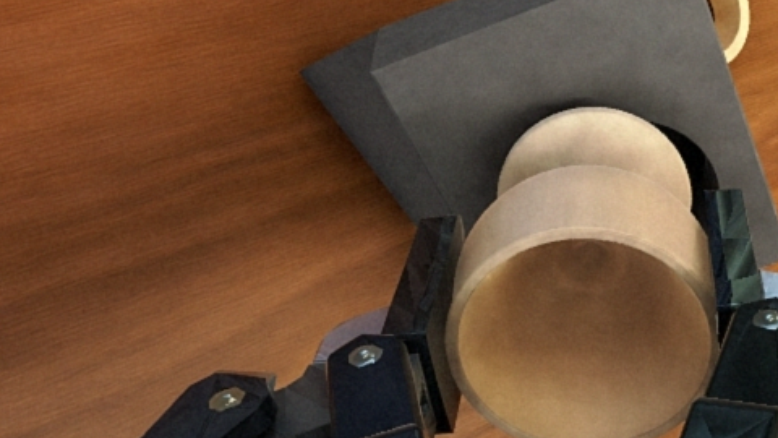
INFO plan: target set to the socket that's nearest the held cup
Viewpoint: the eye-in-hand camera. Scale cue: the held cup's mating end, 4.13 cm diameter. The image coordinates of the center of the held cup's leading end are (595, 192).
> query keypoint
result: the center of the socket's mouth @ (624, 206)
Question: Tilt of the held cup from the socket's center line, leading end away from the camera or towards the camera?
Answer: away
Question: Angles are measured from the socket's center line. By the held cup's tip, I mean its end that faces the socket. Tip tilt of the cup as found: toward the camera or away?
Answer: As found, the tip is tilted 6° away from the camera.
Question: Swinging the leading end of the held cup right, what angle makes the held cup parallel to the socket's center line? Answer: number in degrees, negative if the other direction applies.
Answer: -6
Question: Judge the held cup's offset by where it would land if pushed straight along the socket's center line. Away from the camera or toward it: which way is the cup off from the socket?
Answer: toward
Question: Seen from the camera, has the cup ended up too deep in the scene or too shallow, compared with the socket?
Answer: Too shallow
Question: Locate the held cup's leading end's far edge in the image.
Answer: (611, 272)
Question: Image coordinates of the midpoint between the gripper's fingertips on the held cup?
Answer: (590, 239)
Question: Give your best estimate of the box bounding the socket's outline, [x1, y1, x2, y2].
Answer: [525, 120, 719, 284]
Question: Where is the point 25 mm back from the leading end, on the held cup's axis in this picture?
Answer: (591, 250)
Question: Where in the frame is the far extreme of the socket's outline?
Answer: (639, 283)
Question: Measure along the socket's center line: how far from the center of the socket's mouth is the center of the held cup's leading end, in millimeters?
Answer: 6.7 mm
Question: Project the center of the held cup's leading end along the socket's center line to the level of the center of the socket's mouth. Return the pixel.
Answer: (592, 176)
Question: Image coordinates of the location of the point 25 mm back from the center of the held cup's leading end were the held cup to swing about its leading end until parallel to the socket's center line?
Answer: (607, 258)
